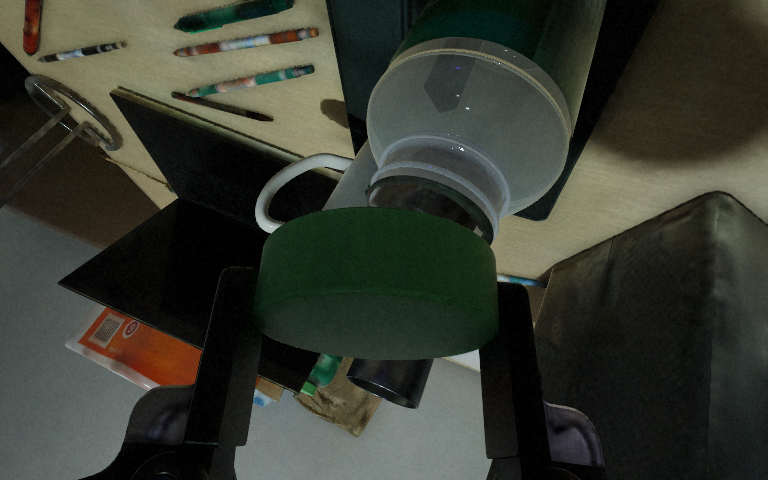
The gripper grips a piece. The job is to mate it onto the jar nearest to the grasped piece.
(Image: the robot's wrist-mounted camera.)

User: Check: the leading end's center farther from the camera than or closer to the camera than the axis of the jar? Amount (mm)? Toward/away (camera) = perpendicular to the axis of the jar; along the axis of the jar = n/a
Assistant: Closer, 27.6 mm
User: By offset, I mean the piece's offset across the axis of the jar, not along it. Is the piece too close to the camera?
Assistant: Yes.
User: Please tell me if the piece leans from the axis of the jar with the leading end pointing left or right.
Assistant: Left
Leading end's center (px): (379, 267)
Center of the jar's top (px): (426, 223)
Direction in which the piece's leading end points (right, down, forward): [0.05, -0.88, 0.47]
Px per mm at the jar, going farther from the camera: 1.4
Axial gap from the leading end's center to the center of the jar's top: 34.8 mm
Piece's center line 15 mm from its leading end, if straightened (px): (356, 317)
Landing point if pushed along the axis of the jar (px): (423, 171)
